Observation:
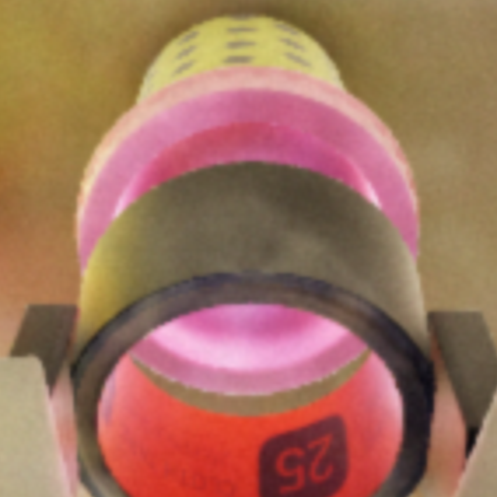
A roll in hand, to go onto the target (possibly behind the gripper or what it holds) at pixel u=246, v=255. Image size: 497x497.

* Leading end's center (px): (248, 309)
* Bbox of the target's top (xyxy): [79, 94, 419, 397]
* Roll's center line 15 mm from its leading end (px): (248, 375)
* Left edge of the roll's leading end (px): (81, 314)
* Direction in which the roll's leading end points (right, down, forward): [0.07, -0.62, 0.78]
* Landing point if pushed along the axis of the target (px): (246, 250)
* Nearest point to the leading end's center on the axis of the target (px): (249, 314)
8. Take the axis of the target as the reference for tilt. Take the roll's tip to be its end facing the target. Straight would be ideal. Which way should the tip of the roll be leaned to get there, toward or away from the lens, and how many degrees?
Away from the lens, 5°
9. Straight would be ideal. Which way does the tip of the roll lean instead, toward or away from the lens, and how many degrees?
Toward the lens, 5°
